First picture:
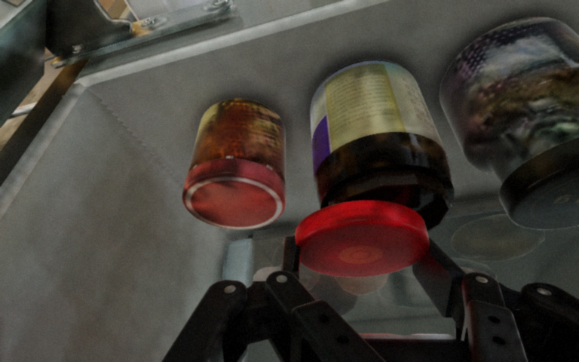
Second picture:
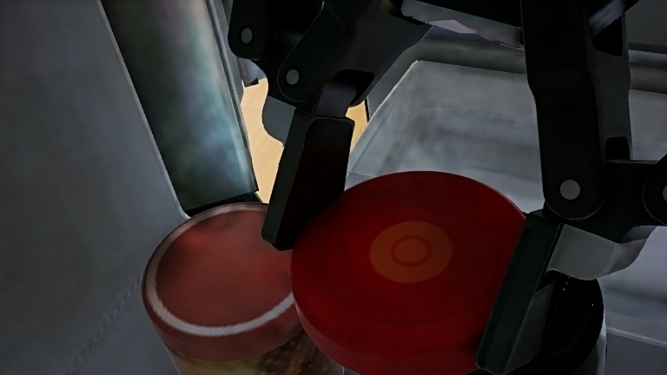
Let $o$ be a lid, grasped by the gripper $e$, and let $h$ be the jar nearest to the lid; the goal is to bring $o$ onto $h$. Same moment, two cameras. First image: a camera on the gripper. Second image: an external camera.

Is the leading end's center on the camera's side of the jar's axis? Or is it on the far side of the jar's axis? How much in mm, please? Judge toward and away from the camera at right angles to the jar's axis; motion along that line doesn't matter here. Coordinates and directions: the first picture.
far side, 7 mm

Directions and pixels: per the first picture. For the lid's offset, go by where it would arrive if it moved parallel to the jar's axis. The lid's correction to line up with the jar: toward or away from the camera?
Toward

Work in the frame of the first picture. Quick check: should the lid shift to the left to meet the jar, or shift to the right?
It should shift to the right.

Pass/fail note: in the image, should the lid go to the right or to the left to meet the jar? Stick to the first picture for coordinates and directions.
To the right

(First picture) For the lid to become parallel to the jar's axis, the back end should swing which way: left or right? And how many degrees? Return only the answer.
right, 1°

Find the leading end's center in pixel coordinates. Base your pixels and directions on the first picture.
(357, 234)

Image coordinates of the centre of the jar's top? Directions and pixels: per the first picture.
(387, 219)

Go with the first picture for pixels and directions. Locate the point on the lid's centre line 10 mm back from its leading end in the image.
(360, 253)

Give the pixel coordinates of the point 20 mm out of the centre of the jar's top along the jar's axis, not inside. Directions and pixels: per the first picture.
(396, 258)

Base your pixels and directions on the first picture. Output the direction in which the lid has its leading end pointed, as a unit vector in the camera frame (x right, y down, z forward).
[0.02, -0.80, 0.60]

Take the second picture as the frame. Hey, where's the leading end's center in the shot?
(414, 278)

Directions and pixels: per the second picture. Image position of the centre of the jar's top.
(478, 279)

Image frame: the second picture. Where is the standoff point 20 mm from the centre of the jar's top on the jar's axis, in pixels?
(478, 227)

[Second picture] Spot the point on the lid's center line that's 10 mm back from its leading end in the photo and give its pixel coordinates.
(411, 253)

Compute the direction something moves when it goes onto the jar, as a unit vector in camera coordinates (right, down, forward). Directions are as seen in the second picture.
[0.14, 0.72, 0.68]

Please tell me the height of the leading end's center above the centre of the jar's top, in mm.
3 mm

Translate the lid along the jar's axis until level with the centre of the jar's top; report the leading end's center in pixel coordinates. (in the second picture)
(415, 285)

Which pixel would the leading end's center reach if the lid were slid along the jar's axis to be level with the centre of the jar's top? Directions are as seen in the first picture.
(357, 230)

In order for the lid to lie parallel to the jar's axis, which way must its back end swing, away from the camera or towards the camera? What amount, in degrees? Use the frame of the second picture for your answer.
towards, 1°
